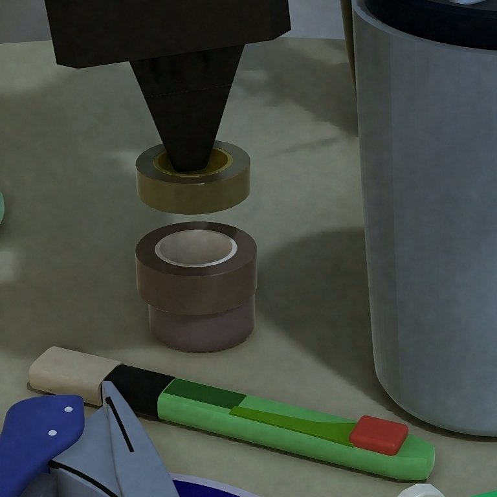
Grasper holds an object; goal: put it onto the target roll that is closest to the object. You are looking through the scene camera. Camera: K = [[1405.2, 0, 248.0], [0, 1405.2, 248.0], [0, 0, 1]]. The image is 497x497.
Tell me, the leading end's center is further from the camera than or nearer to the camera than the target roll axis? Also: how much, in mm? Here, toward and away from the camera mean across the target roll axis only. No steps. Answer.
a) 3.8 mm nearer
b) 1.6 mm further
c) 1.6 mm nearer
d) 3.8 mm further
d
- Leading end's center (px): (194, 190)
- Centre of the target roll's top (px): (195, 247)
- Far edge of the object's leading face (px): (193, 168)
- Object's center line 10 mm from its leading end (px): (193, 163)
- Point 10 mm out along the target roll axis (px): (195, 220)
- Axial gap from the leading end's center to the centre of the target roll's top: 19.3 mm
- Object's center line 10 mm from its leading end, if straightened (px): (193, 163)
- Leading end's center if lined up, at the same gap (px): (194, 195)
